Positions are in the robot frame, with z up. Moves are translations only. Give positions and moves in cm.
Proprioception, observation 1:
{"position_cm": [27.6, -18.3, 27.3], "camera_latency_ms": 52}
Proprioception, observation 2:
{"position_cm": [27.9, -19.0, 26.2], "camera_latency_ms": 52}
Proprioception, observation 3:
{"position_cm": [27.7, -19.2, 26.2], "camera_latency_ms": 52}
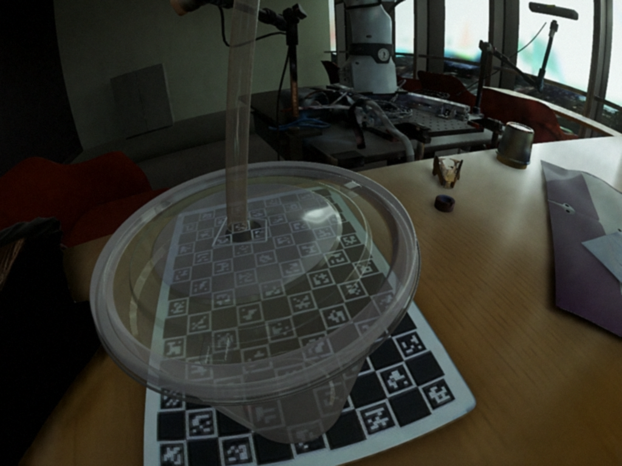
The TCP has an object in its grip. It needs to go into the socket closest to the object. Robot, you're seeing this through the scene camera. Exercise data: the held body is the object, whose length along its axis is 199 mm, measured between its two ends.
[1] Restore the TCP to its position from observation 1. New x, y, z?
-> [27.6, -18.3, 27.3]
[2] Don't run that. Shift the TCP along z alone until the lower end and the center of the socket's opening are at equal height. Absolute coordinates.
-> [27.7, -19.2, 26.1]
